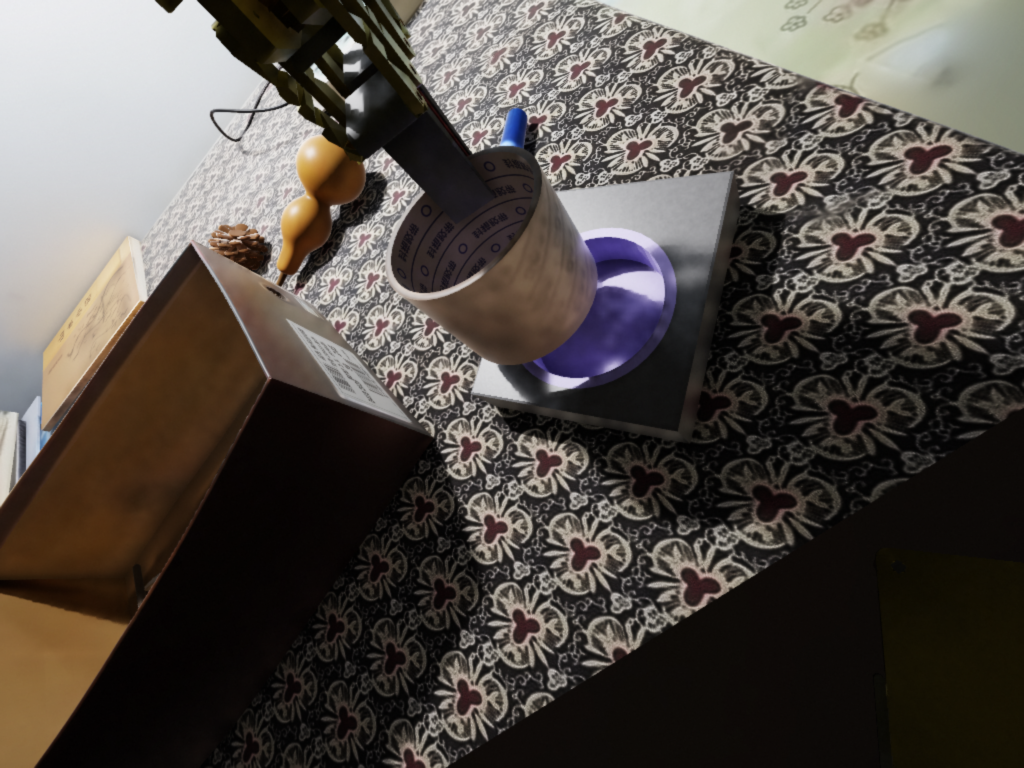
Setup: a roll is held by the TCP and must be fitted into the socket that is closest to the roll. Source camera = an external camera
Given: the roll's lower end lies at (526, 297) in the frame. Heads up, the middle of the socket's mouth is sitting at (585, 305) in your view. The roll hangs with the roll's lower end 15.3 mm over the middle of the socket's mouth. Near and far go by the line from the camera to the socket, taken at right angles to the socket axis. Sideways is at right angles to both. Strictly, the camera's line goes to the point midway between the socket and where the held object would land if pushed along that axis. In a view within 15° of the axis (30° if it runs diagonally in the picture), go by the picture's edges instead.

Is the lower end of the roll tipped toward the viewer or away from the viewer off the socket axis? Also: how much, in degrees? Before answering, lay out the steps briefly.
If it were straight, the roll would be seen about 41° from end-on
It's seen about 45° from end-on
Its top leans 45 - 41 = 4° away from the viewer, so its lower end points toward the viewer
So: 4 degrees toward
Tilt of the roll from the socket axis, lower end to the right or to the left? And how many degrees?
3 degrees left
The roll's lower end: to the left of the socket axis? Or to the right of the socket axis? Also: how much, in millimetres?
18.7 mm left
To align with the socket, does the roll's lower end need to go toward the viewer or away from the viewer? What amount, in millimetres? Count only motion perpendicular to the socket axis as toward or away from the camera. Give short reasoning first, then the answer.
Lower end at (526, 297), socket at (585, 305)
Gap along the axis ≈ 15.3 mm
Pushed straight in, it lands at (539, 309)
Its miss has a component of 29.4 px away from the viewer
Scale that way ≈ 1.5 px/mm
Offset = 29.4 / 1.5 = 19.6 mm
So: 19.6 mm toward
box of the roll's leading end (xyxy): [464, 234, 597, 365]
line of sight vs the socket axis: 35 degrees
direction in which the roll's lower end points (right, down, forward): [0.50, 0.39, 0.77]
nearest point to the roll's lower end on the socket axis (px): (573, 291)
